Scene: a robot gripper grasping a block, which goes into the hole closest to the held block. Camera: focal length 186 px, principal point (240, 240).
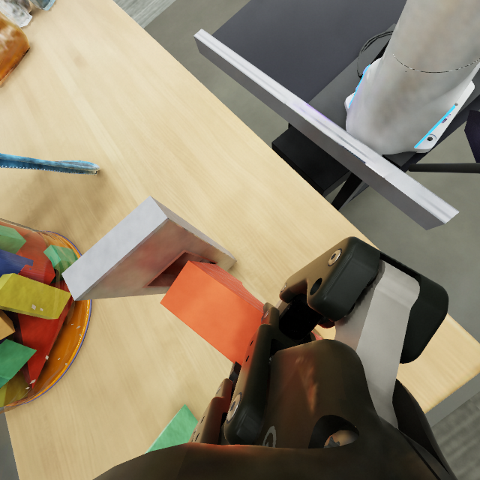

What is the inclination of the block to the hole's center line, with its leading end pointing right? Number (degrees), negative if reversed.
-15

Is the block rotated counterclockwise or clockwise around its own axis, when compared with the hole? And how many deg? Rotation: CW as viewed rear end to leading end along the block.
counterclockwise, 1 degree

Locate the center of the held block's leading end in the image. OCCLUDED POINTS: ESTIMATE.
(194, 279)

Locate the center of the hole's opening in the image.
(188, 272)

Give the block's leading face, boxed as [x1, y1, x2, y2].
[159, 260, 216, 303]

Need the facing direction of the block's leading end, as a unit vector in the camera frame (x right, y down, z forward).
[-0.82, -0.53, 0.21]

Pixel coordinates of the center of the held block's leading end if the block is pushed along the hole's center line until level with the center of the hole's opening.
(188, 272)
